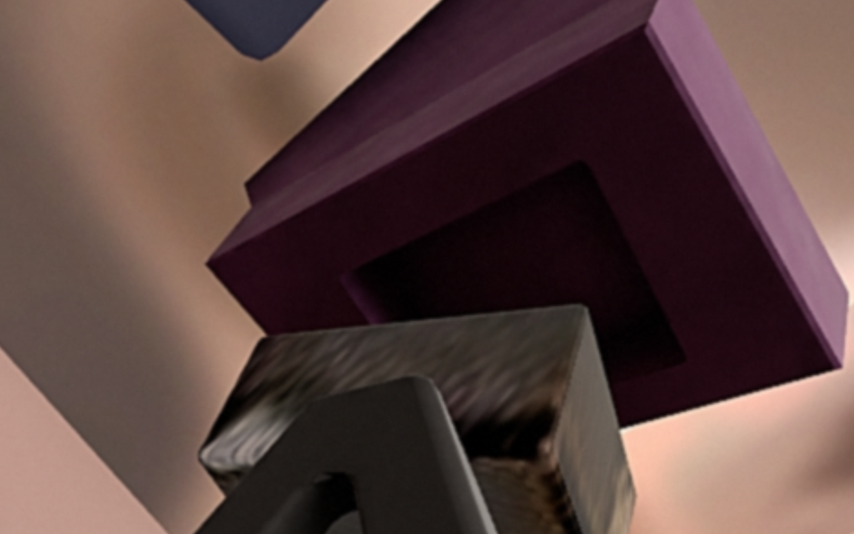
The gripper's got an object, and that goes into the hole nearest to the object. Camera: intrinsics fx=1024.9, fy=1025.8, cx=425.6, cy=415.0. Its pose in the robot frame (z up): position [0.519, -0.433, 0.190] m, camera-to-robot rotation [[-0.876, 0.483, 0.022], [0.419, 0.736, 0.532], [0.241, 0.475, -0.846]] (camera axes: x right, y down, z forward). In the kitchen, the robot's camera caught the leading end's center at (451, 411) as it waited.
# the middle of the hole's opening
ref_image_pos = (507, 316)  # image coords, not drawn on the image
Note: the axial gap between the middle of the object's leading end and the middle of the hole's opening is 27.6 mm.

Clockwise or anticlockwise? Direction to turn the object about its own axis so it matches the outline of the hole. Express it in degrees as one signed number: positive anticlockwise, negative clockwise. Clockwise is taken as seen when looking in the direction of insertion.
16

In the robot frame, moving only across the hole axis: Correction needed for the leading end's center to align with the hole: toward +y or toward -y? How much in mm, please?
6 mm +y
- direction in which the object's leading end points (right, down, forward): [0.30, -0.74, 0.60]
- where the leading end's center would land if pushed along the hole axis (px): (511, 282)

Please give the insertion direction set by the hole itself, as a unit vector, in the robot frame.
[-0.59, 0.00, -0.81]
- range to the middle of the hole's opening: 15.1 cm

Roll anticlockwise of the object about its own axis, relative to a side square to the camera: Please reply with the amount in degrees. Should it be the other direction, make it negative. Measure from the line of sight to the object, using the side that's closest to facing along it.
36

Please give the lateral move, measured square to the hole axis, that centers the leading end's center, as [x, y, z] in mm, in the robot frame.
[2.4, 5.5, -1.8]

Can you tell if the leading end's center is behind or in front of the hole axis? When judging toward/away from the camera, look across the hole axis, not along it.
in front

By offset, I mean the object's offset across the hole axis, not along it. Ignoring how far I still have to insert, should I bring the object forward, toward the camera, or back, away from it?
I should bring it back.

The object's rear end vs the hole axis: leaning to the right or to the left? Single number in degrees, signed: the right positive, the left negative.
3

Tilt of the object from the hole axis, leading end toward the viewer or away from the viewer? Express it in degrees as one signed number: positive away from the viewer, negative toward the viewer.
-5
